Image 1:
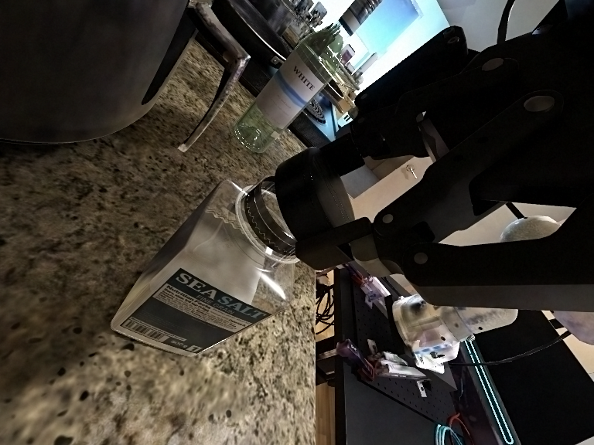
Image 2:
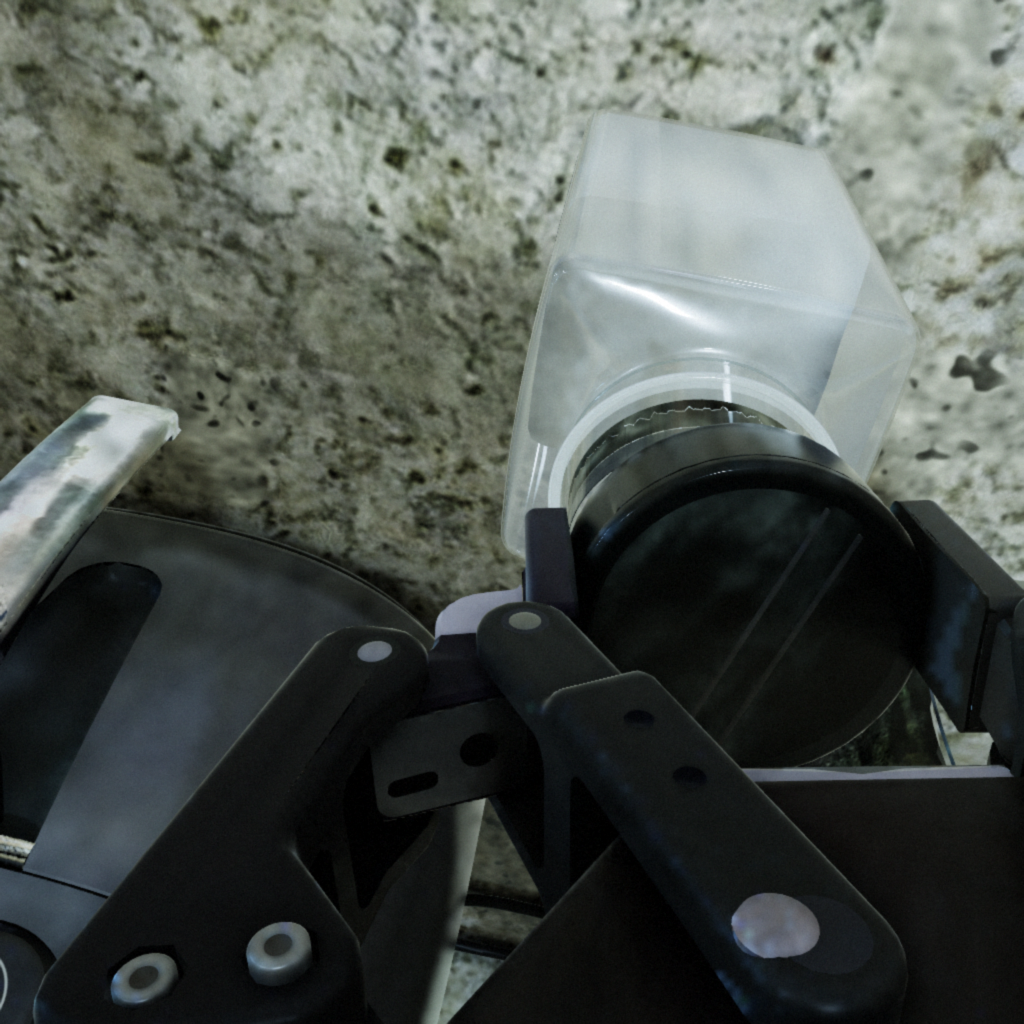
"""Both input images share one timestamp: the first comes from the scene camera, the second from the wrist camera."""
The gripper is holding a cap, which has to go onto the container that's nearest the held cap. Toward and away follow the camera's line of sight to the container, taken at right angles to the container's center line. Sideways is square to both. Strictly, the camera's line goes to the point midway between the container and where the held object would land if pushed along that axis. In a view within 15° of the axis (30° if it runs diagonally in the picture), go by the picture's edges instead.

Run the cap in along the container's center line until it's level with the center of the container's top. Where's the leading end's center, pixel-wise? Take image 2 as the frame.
[721, 550]
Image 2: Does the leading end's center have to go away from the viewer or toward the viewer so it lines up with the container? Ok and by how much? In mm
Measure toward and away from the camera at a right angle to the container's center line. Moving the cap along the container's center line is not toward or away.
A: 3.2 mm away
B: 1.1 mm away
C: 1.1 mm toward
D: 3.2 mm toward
B
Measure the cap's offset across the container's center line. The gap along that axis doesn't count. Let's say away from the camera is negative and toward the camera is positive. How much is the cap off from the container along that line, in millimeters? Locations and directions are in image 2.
+1.1 mm
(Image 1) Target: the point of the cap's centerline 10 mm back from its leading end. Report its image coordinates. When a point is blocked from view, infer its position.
[319, 200]
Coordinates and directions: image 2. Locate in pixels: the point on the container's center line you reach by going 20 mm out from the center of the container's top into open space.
[699, 631]
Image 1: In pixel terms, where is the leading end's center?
[304, 207]
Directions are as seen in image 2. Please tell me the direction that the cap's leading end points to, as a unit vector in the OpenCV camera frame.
[0.02, -0.38, 0.92]
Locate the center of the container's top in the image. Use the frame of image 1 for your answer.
[292, 207]
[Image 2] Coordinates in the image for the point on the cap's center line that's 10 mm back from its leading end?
[734, 603]
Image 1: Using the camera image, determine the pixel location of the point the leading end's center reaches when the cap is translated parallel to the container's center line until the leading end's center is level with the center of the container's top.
[295, 214]
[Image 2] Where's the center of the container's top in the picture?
[696, 556]
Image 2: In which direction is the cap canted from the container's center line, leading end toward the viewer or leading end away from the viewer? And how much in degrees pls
11 degrees away
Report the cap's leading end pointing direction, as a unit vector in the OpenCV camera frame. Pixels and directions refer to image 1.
[-0.83, 0.34, 0.45]
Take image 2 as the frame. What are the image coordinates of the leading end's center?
[723, 576]
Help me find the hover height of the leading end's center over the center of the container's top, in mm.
7.3
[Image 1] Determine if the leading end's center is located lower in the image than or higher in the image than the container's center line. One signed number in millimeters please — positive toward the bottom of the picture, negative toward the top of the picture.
+3.9
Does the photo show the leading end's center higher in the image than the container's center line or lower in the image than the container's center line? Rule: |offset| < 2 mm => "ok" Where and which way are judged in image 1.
Lower
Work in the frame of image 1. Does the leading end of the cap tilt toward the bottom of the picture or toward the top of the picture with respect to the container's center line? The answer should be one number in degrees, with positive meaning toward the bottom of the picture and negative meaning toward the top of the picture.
-14
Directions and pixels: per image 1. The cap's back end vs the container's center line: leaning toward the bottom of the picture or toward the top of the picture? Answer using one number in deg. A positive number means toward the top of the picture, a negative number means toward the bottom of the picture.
-14
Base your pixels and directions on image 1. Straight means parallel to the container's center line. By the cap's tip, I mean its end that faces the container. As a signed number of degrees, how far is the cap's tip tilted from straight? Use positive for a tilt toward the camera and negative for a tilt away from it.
+2°
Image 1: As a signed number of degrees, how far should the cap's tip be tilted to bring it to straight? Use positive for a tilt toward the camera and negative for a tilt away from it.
-2°
